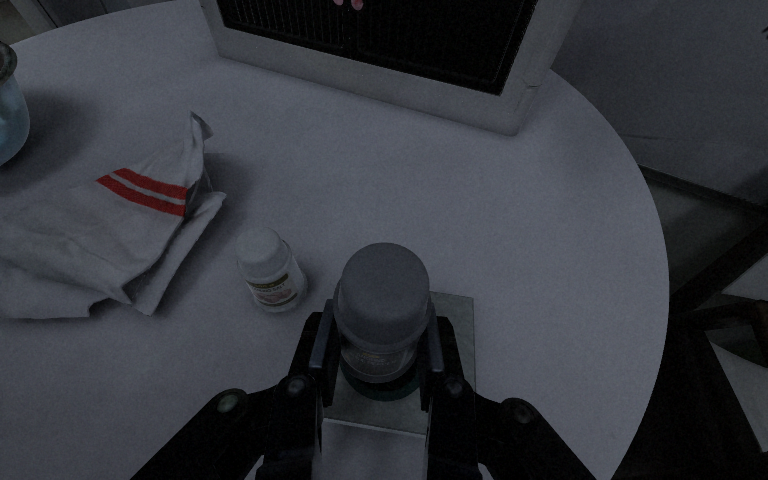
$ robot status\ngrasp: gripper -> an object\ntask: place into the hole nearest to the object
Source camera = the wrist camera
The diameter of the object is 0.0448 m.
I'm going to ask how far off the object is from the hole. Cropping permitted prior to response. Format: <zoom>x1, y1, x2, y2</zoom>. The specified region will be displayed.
<zoom>270, 220, 530, 480</zoom>
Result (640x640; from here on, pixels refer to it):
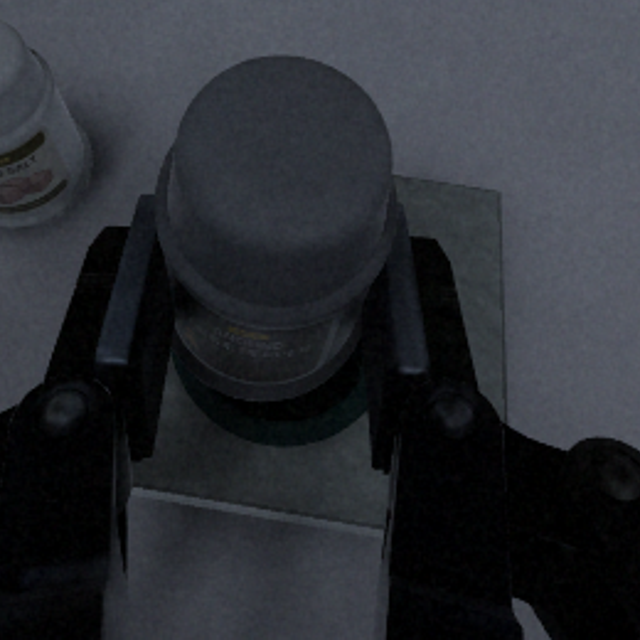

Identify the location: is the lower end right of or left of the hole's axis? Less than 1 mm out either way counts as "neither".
Left

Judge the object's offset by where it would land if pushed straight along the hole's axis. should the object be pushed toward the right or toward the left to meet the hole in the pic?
toward the right

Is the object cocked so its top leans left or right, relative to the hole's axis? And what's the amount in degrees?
0°

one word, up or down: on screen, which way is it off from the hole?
down

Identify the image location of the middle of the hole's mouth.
[283, 315]

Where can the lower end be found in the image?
[263, 285]

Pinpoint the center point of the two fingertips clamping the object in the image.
[267, 236]

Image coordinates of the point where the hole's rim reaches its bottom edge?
[283, 421]

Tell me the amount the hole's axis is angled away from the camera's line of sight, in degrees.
15

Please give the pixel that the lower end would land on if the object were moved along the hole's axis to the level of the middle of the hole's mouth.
[258, 328]

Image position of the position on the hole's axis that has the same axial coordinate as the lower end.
[293, 271]
